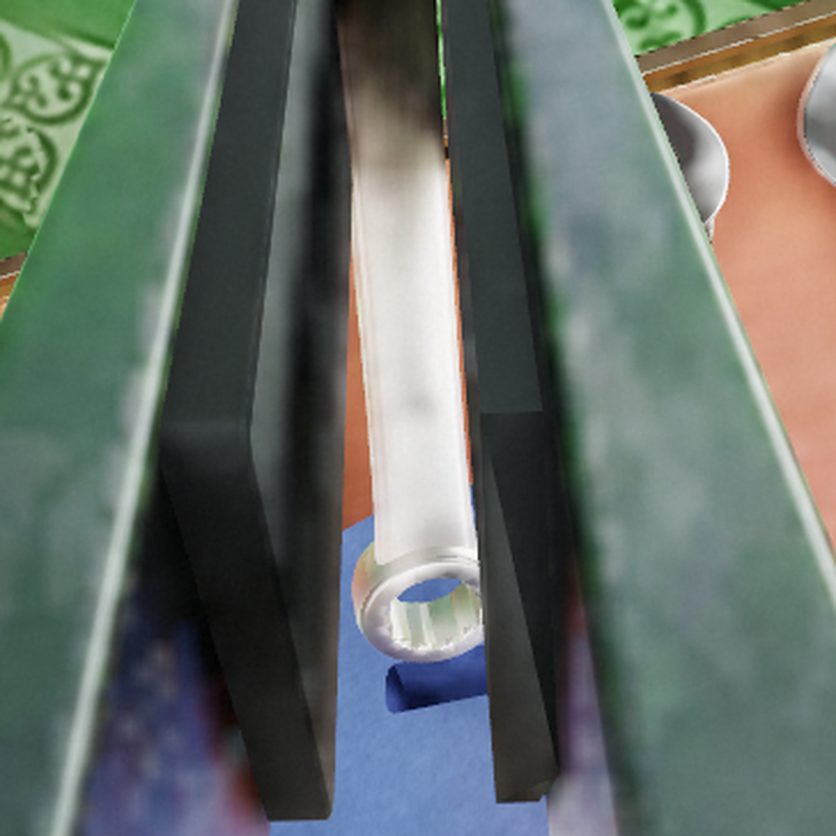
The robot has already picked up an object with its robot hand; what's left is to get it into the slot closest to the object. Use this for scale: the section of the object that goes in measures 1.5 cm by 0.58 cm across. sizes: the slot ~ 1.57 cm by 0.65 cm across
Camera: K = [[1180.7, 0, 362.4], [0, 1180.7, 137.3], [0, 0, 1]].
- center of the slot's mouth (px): [455, 675]
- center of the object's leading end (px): [433, 642]
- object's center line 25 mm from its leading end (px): [417, 457]
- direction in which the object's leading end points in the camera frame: [0.09, 0.88, 0.47]
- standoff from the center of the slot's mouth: 9.3 mm
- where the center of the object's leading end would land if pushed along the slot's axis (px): [459, 706]
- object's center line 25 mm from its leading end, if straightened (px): [356, 451]
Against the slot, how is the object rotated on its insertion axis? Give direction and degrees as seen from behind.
Anticlockwise 8.9°
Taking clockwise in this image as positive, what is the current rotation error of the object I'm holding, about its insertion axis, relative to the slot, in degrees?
-8.9°
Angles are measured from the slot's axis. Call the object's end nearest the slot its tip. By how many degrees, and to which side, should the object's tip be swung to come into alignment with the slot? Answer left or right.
11.3 degrees, right
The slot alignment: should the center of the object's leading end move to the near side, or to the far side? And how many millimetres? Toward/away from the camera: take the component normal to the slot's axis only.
far side, 3.9 mm
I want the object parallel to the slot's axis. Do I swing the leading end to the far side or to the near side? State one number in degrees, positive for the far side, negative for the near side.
-8.2
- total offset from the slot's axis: 4.0 mm
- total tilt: 13.9°
